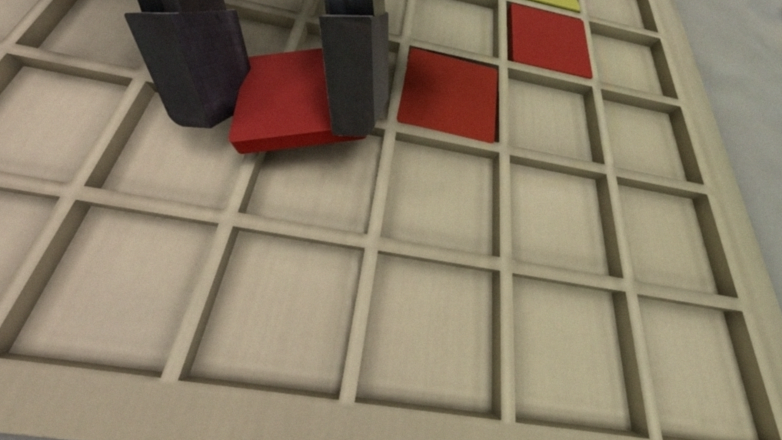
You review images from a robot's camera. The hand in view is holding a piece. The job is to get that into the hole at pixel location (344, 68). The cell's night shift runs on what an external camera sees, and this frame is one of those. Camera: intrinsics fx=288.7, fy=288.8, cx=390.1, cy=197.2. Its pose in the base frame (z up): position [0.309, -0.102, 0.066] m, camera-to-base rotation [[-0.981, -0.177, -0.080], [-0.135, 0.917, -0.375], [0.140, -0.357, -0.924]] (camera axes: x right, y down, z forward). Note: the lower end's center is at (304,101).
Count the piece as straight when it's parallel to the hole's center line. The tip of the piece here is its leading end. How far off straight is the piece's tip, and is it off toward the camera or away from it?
11°, toward the camera
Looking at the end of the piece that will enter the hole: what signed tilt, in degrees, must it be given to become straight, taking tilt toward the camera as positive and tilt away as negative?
-11°
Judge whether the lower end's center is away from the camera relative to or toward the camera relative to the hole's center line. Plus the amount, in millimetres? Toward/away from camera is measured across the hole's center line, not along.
Toward, 15.0 mm
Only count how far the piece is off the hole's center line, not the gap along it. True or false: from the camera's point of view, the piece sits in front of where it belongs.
True
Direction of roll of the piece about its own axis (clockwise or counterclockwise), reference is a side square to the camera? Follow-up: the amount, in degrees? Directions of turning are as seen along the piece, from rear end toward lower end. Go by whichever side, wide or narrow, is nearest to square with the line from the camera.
Clockwise, 16°
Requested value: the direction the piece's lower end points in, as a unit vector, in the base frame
[-0.21, 0.13, -0.97]
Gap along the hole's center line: 5.7 mm
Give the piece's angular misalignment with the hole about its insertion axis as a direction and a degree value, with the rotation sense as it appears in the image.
anticlockwise 14 deg
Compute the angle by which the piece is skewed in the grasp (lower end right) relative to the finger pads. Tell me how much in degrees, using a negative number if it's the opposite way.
0
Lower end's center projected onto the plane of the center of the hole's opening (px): (308,117)
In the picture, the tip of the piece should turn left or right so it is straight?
left
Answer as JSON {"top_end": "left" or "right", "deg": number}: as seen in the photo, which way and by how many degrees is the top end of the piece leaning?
{"top_end": "left", "deg": 10}
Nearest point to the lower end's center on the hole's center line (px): (343,49)
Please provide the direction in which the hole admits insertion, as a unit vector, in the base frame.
[0.00, 0.00, -1.00]
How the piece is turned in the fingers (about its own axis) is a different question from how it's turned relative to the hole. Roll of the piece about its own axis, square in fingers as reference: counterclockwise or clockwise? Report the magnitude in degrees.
Counterclockwise, 13°
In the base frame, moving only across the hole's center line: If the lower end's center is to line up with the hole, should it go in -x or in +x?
-x
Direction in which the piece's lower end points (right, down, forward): [0.05, 0.50, 0.86]
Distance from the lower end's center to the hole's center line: 17.9 mm
